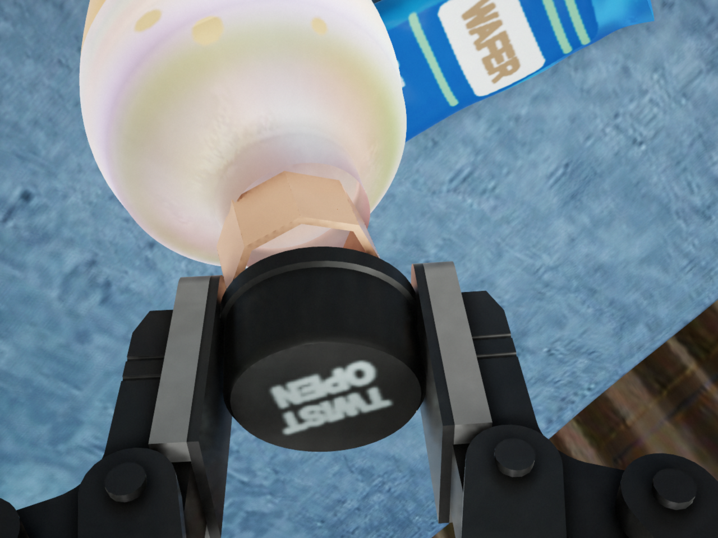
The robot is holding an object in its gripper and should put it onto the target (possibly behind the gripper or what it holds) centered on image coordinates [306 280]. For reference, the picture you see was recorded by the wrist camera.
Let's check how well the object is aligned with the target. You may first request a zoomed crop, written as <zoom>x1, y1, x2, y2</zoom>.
<zoom>180, 190, 460, 470</zoom>
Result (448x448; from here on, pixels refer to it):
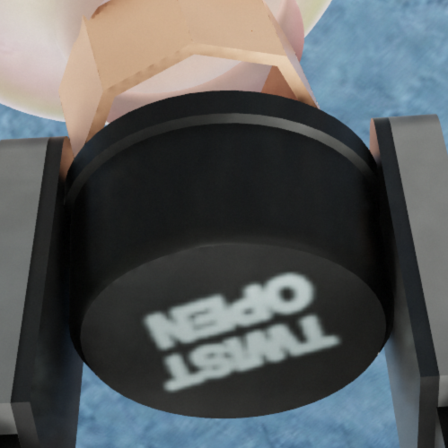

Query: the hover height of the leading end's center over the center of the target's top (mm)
9.3

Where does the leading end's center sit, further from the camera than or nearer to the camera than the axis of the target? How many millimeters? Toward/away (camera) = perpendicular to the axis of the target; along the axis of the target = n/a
0.1 mm further

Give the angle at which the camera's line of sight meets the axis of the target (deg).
42

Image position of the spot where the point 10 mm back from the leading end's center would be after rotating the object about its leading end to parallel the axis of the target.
(246, 269)

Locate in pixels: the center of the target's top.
(202, 143)

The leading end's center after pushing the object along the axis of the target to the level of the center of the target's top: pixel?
(204, 144)

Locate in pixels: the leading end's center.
(223, 201)

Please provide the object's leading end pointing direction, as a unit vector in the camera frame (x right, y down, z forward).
[-0.06, -0.73, 0.68]

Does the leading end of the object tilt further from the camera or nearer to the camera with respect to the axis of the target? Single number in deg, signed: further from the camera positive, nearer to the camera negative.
-4

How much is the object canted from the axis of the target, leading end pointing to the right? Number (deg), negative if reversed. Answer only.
12

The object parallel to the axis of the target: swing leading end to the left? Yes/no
yes
